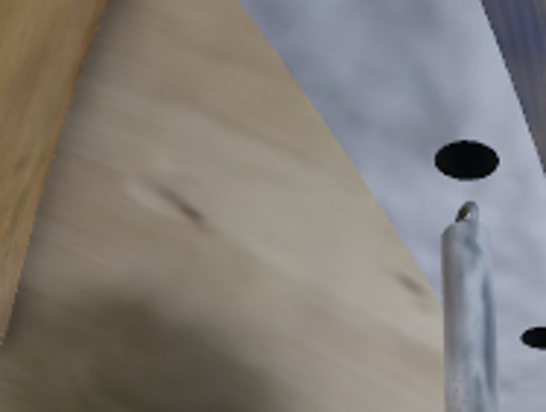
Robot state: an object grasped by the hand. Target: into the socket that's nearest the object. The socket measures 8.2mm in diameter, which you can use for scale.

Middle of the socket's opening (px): [466, 161]
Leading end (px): [465, 205]
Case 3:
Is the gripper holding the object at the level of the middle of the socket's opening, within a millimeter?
No
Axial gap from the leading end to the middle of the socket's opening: 8.3 mm
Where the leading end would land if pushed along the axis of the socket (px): [466, 160]
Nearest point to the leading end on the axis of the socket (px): [465, 206]
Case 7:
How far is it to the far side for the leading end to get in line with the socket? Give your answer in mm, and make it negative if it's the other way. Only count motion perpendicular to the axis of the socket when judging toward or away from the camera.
0.1
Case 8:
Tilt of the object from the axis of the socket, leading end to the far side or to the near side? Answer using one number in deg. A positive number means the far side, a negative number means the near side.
2
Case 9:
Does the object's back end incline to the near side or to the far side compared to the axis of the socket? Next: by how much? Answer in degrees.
Near side, 2 deg
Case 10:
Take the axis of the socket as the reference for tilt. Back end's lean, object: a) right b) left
a
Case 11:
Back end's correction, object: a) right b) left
b
